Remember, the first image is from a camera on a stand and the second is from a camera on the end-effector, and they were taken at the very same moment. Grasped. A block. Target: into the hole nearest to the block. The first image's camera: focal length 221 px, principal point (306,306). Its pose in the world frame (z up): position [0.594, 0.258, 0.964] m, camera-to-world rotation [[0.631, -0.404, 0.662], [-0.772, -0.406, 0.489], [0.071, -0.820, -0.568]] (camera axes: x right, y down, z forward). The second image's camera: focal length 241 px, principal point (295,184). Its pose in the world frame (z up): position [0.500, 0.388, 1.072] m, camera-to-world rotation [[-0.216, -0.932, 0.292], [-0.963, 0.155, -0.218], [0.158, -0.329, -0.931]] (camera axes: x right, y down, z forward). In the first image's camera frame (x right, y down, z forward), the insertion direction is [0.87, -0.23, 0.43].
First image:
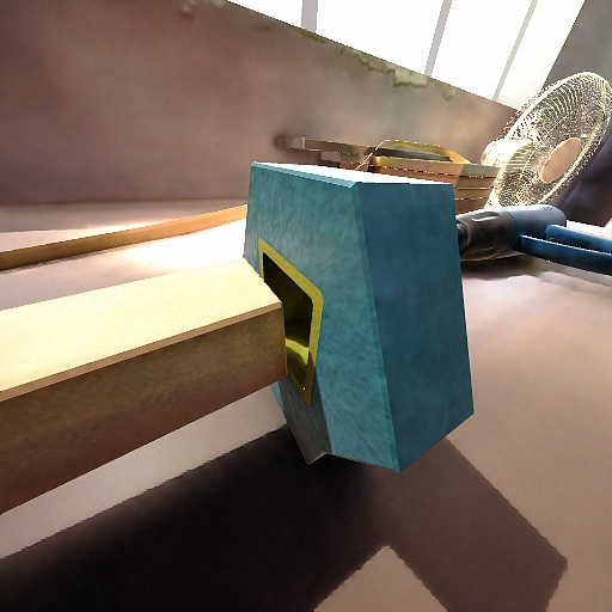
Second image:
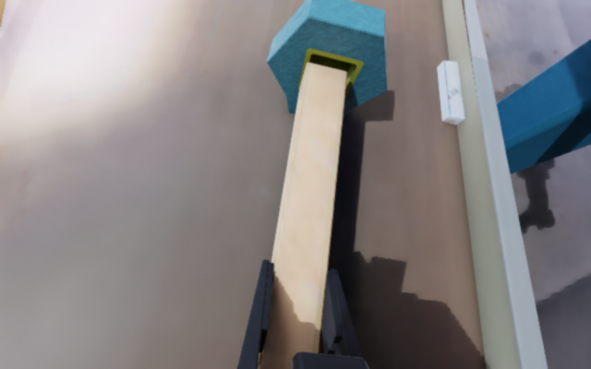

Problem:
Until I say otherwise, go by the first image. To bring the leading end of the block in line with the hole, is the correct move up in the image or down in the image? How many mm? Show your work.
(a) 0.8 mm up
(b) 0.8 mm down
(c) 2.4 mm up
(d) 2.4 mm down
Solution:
Leading end at (266,316), hole at (282,318)
Gap along the axis ≈ 4.5 mm
Pushed straight in, it lands at (277,313)
Its miss has a component of 6.5 px up in the image
Scale that way ≈ 2.71 px/mm
Offset = 6.5 / 2.71 = 2.4 mm
=> d

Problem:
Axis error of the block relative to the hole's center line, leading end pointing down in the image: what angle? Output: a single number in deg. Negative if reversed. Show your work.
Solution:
Leading end at (266,316)
50 mm back along its center line: (96,374)
If it were straight, that would be at (90,361)
The difference has a component of 13.9 px down in the image
At about 3.67 px/mm, that's 13.9 / 3.67 = 3.8 mm
Its tail end leans asin(3.8 / 50) = 4° that way, so its leading end points up in the image
=> -4

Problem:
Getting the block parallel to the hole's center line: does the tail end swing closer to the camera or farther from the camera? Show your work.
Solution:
If it were straight, the block would be seen about 75° from end-on
It's seen about 76° from end-on
Its tail end leans 76 - 75 = 1° farther from the camera, so its leading end points closer to the camera
=> Closer

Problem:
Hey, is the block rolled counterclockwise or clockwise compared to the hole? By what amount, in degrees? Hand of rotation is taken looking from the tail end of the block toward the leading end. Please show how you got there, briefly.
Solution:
Across its leading end, its midline runs from (261,275) to (270,347)
Matched to the hole, that would run from (260,275) to (270,348)
So it's rolled about 1° clockwise
=> 1° clockwise

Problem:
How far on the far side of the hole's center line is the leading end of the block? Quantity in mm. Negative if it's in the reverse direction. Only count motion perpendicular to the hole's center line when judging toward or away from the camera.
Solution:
3.9

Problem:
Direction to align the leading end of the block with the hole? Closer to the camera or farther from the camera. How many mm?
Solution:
3.9 mm closer

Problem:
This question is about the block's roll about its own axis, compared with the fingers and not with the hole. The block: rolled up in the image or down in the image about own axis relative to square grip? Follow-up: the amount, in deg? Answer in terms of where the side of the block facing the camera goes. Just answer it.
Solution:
1° down
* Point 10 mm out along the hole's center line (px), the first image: (255,326)
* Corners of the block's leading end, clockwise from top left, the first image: (244,256), (284,302), (288,377), (256,324)
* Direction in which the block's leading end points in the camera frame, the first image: [0.86, -0.30, 0.41]
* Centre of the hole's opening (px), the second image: (328,77)
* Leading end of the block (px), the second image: (322,80)
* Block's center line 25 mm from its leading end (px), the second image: (318,105)
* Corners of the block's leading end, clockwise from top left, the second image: (307,61), (348,71), (334,96), (299,88)
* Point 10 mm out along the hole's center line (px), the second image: (326,86)
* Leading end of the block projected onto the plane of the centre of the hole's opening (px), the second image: (322,76)

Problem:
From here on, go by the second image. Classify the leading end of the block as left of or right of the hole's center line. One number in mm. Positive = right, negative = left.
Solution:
-4.6

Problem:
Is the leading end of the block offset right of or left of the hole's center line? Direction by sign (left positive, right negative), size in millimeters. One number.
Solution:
4.6
